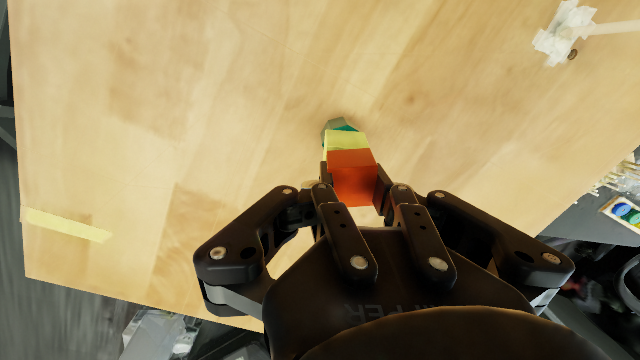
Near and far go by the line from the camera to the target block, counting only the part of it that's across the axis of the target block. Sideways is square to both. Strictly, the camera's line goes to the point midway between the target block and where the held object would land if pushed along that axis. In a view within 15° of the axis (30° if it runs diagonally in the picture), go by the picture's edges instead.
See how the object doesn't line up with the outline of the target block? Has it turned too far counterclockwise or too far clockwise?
counterclockwise
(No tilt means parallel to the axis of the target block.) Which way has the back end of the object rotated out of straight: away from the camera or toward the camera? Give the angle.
Away from the camera, 5°
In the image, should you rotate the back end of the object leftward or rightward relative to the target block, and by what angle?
Rightward, 3°
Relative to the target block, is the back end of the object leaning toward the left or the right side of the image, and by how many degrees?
Toward the left side, 3 degrees
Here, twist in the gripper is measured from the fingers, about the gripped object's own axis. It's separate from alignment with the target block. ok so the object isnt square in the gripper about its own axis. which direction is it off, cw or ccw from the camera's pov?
ccw
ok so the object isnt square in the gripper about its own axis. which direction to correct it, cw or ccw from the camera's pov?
cw
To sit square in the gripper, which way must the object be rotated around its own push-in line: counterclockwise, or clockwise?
It must be rotated clockwise, by 7 degrees.
